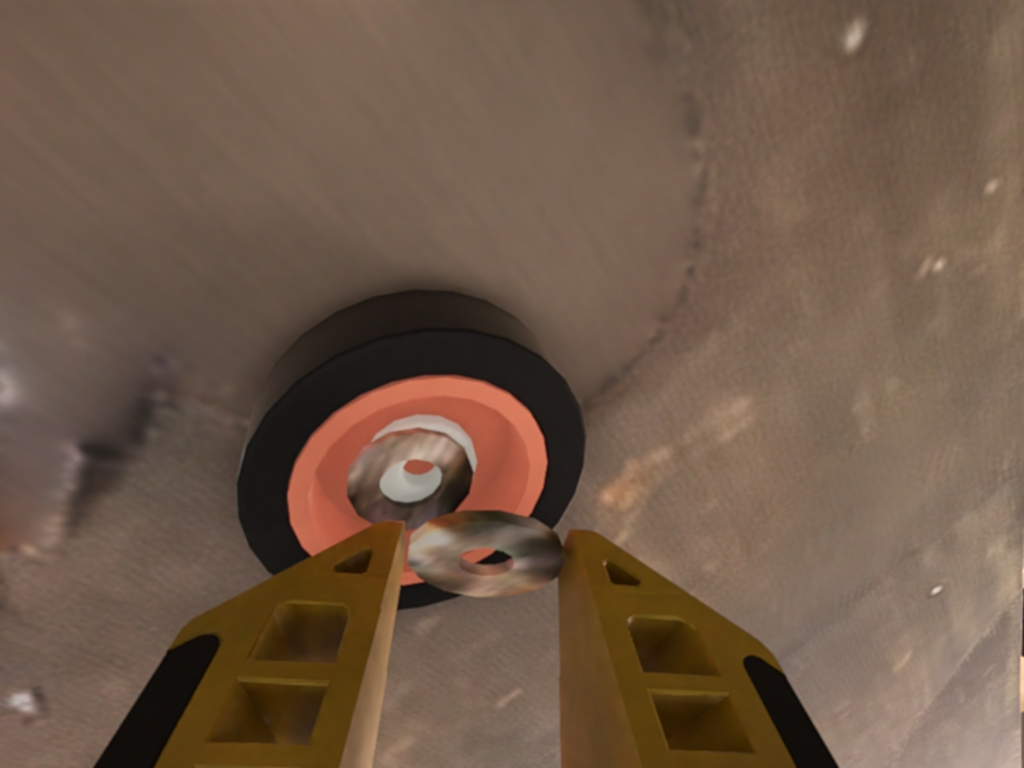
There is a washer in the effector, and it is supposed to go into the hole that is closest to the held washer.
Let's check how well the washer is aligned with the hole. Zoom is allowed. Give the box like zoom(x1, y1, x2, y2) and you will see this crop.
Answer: zoom(160, 198, 730, 768)
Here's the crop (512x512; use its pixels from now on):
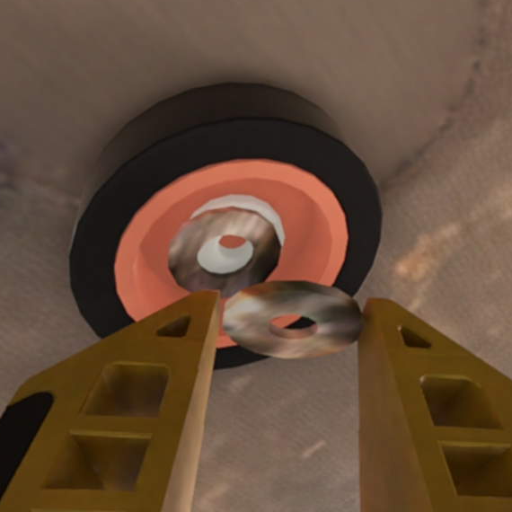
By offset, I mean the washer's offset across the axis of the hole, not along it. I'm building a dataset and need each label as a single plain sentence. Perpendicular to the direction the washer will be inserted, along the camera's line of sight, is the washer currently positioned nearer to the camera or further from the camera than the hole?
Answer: It is positioned further from the camera.
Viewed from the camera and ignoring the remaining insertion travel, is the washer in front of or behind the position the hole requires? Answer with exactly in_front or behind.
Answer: behind
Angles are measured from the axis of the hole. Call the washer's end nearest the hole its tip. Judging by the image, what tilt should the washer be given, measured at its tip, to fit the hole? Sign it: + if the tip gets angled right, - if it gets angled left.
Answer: -16°
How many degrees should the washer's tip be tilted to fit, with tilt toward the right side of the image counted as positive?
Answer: -16°
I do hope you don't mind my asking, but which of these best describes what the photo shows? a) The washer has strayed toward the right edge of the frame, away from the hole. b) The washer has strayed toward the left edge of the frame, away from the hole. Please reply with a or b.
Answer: a
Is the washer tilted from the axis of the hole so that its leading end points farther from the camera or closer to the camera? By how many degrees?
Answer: 13° closer
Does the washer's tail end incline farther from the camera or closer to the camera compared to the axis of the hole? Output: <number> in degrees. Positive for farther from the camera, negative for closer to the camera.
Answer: 13
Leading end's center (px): [293, 317]
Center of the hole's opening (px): [236, 263]
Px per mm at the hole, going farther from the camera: 3.4
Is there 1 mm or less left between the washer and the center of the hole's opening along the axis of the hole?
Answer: No
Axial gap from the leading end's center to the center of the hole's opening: 12 mm
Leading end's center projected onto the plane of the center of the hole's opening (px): [282, 280]
